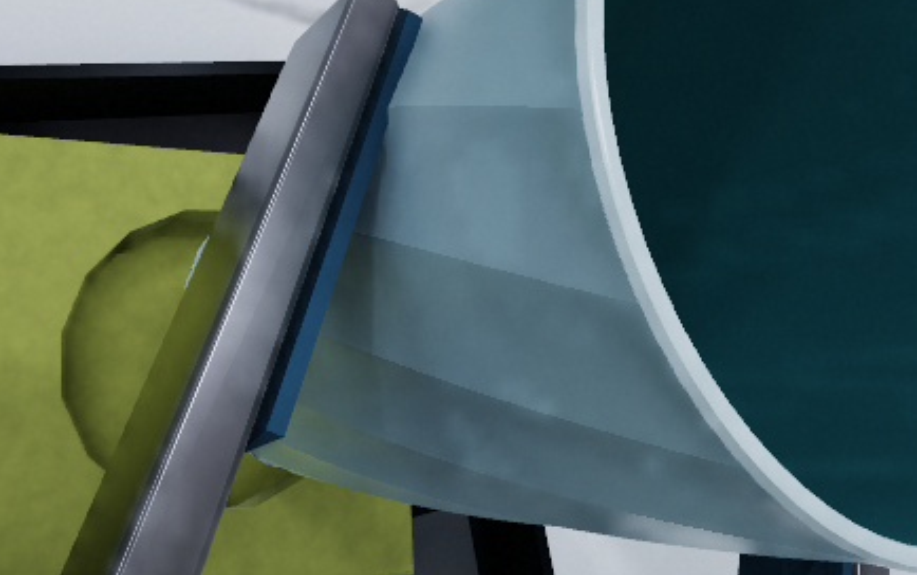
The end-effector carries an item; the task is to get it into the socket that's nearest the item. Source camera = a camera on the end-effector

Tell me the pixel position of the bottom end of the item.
x=324, y=322

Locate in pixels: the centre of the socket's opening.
x=219, y=355

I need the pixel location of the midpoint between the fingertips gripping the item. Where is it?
x=615, y=184

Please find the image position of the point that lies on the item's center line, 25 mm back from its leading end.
x=389, y=302

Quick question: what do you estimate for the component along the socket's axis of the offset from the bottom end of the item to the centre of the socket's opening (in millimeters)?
28 mm

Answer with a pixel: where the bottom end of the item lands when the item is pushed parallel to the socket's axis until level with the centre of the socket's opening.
x=277, y=339

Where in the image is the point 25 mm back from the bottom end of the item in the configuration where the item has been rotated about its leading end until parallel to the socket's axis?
x=377, y=304

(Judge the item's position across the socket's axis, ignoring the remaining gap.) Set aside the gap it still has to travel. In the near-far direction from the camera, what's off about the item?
It's too far from the camera.

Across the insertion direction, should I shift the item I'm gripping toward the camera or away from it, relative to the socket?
I should shift it toward the camera.

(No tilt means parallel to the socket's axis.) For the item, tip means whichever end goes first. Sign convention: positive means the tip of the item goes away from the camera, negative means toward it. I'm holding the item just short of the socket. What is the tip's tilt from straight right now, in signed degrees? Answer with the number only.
-6

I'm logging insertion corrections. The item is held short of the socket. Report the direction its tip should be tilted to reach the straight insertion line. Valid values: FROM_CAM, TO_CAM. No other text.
FROM_CAM
